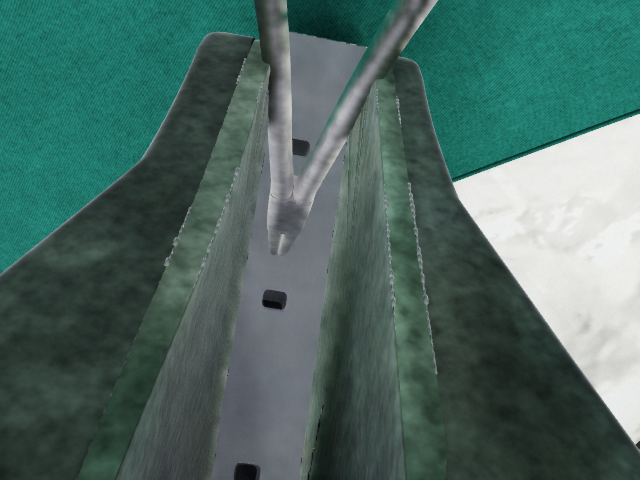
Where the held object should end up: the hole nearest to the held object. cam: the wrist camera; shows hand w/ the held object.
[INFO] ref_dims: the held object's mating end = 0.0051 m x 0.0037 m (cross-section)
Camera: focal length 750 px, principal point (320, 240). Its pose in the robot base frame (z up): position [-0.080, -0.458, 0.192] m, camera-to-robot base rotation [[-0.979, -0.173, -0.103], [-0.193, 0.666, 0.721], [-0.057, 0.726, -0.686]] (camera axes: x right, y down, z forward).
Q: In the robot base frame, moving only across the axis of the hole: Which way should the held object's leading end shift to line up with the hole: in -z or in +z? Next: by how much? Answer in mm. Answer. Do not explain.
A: 3.6 mm +z

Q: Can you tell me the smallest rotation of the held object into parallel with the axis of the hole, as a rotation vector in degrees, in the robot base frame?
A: [1, -1, -1]

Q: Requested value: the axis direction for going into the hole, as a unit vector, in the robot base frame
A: [0.00, 0.90, -0.43]

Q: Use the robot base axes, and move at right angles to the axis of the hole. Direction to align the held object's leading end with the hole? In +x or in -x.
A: -x

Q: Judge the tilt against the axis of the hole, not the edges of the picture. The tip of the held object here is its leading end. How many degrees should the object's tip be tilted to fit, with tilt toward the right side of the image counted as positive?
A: -2°

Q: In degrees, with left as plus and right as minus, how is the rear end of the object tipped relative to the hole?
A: +2°

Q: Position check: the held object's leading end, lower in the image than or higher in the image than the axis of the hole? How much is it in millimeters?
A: 4.3 mm higher

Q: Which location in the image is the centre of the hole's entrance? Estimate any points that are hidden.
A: (274, 299)

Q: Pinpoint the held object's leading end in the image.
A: (277, 251)

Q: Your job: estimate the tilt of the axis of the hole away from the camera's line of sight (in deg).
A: 13

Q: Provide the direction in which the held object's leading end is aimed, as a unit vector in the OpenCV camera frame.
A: [-0.12, 0.28, 0.95]

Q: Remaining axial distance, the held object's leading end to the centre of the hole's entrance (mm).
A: Unclear from nearly end-on: roughly 23 to 43 mm. A side view would help.

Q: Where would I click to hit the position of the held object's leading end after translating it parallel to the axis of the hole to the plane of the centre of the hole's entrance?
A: (267, 282)

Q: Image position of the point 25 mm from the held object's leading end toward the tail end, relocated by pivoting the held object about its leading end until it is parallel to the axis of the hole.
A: (291, 213)
